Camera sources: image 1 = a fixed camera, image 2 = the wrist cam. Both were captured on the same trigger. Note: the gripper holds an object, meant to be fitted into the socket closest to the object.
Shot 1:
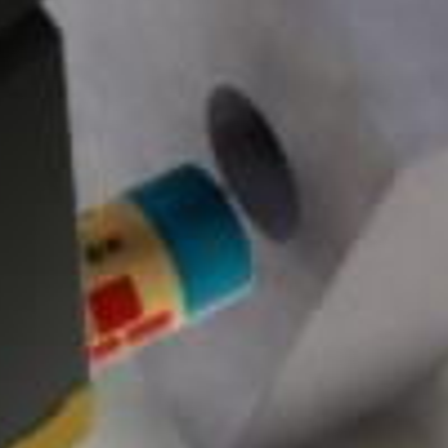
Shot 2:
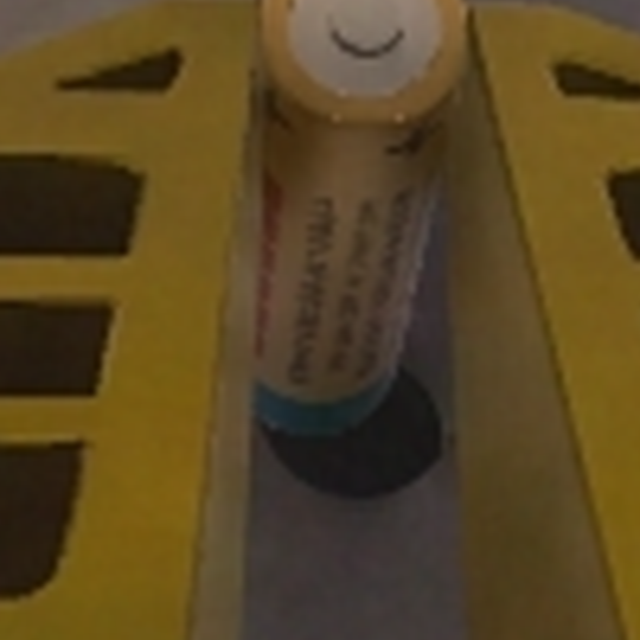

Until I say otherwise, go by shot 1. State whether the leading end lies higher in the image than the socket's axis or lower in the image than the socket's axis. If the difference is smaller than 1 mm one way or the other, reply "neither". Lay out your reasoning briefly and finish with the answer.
Leading end at (225, 223), socket at (252, 164)
Gap along the axis ≈ 4.2 mm
Pushed straight in, it lands at (275, 200)
Its miss has a component of 42.3 px down in the image
Scale that way ≈ 14.24 px/mm
Offset = 42.3 / 14.24 = 3.0 mm
Answer: lower
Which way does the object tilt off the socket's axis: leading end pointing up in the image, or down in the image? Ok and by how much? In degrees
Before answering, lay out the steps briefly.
Leading end at (225, 223)
10 mm back along its center line: (99, 283)
If it were straight, that would be at (101, 279)
The difference has a component of 3.4 px down in the image
At about 14.52 px/mm, that's 3.4 / 14.52 = 0.2 mm
Its tail end leans asin(0.2 / 10) = 1° that way, so its leading end points up in the image
Answer: 1 deg up
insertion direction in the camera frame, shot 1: [0.81, -0.38, 0.43]
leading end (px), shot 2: (310, 353)
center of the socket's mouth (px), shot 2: (357, 392)
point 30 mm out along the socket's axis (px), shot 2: (389, 219)
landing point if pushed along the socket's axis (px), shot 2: (307, 375)
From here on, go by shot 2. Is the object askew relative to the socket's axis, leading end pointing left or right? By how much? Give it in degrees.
1 deg left
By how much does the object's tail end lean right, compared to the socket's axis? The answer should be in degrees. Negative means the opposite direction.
+1
